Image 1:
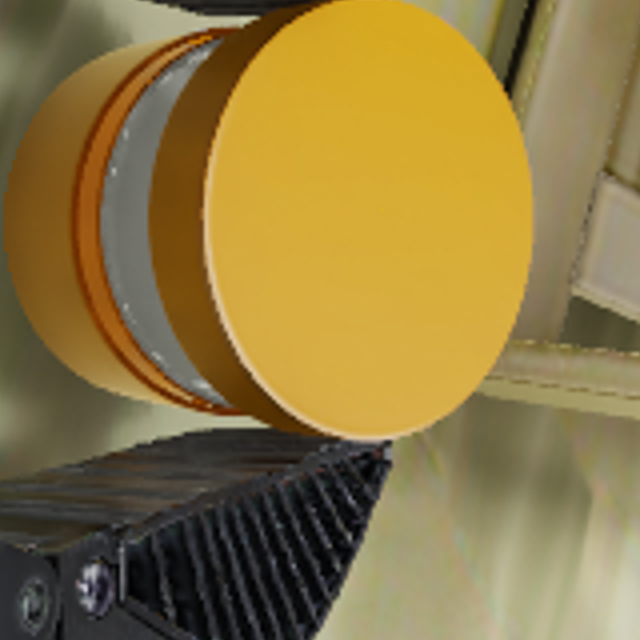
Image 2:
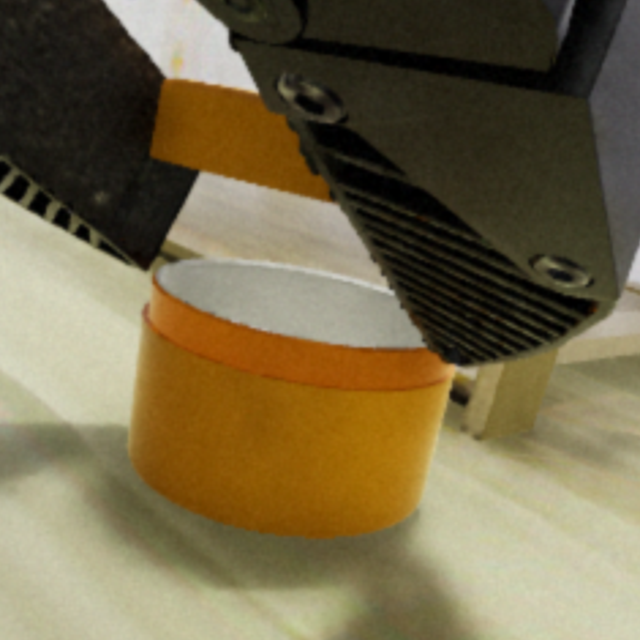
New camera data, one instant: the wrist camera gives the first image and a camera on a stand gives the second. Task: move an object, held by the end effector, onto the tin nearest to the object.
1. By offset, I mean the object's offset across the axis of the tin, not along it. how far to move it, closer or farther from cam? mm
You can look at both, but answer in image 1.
farther, 2 mm

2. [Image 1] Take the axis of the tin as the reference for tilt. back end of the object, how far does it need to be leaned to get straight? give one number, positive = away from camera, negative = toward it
-5.6°

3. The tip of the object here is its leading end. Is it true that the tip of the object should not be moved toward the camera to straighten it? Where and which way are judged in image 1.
Yes

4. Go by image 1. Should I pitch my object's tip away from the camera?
Yes.
